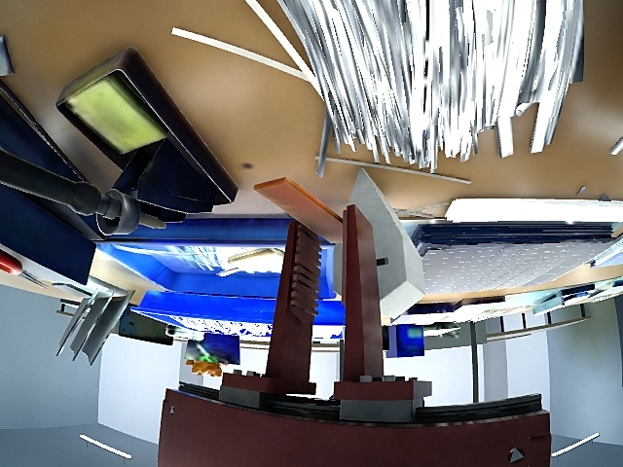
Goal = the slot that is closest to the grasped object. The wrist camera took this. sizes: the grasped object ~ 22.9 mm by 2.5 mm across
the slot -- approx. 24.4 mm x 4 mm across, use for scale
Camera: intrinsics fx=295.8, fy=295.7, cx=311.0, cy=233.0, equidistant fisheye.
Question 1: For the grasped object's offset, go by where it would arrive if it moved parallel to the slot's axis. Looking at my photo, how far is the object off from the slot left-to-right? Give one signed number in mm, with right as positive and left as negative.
+3.7 mm

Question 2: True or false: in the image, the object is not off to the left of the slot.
True

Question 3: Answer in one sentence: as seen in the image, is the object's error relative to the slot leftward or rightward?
Its error is rightward.

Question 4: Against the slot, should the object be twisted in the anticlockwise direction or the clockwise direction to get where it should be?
anticlockwise

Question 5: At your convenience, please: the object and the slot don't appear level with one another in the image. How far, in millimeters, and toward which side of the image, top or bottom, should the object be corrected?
Toward the bottom, 3.8 mm

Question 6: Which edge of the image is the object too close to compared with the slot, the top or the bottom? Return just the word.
top
